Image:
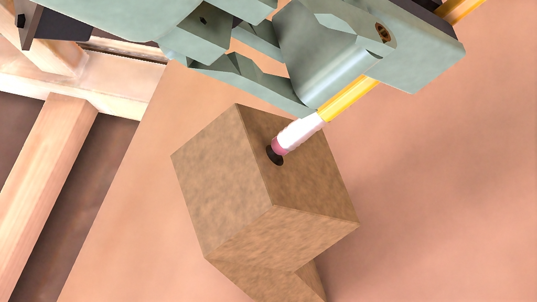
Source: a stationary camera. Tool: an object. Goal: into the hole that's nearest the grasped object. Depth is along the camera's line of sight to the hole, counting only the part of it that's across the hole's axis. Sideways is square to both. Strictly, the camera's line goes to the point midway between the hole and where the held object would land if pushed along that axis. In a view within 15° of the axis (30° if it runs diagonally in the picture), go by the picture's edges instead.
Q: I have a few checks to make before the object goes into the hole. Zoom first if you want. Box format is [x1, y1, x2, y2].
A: [220, 80, 330, 190]
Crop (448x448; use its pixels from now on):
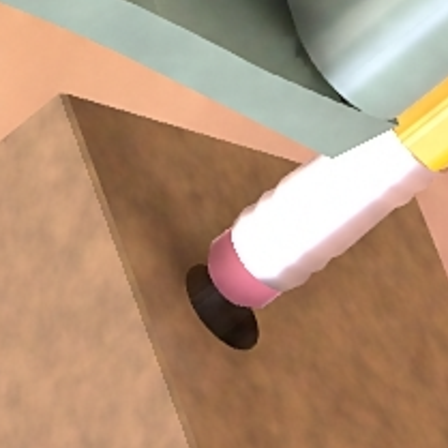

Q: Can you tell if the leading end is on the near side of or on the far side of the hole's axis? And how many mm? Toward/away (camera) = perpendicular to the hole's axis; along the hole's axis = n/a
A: 1.0 mm to the near side

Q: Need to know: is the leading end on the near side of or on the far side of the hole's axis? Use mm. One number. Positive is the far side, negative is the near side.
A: -1.0

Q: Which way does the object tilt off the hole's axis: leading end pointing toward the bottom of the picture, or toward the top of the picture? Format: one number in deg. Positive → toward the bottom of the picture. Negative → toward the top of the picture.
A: 0
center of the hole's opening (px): (222, 307)
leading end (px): (229, 281)
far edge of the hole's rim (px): (241, 292)
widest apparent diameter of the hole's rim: 101 px
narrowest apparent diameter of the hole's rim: 49 px
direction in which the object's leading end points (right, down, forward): [-0.69, 0.54, 0.48]
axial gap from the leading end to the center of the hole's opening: 2.5 mm
